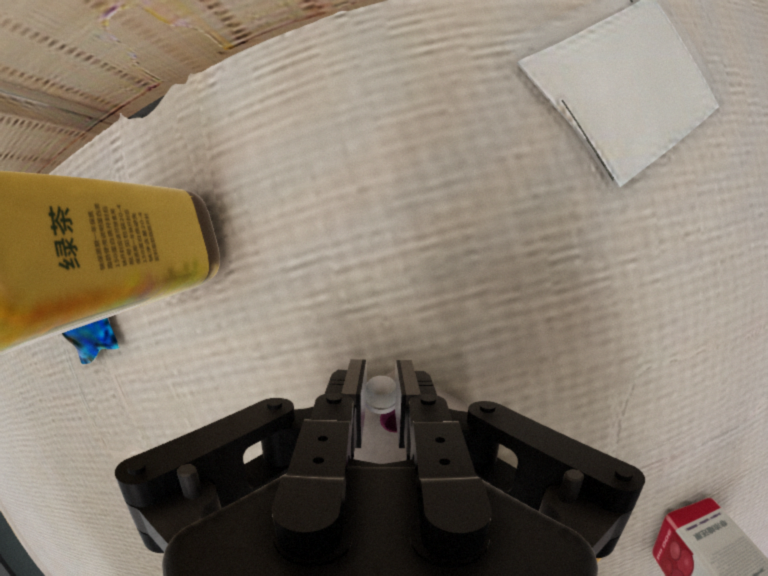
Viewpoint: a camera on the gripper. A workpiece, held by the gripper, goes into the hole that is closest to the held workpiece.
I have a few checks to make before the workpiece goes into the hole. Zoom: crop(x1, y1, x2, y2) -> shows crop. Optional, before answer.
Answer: crop(350, 360, 450, 460)
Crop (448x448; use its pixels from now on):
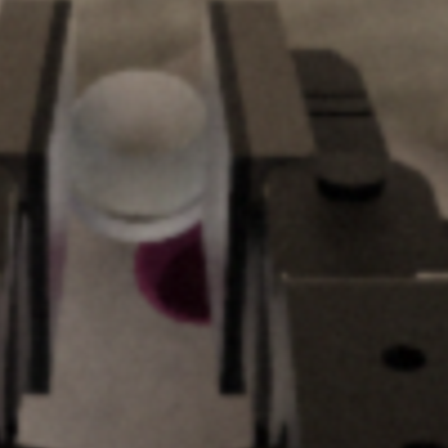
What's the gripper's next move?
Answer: Tilt the workpiece's back end 16.8° to the left and 4.6° nearer to the camera, pivoting on its leading end. Shift the workpiece 4.3 mm to the right and 1.3 mm further from the camera. Then guide it straight in.
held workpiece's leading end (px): (138, 190)
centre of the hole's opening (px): (213, 256)
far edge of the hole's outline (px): (190, 203)
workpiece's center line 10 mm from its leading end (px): (140, 116)
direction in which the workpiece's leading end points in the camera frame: [-0.02, 0.88, 0.47]
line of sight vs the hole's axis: 33.9°
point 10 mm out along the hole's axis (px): (193, 206)
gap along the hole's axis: 17.7 mm
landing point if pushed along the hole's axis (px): (179, 281)
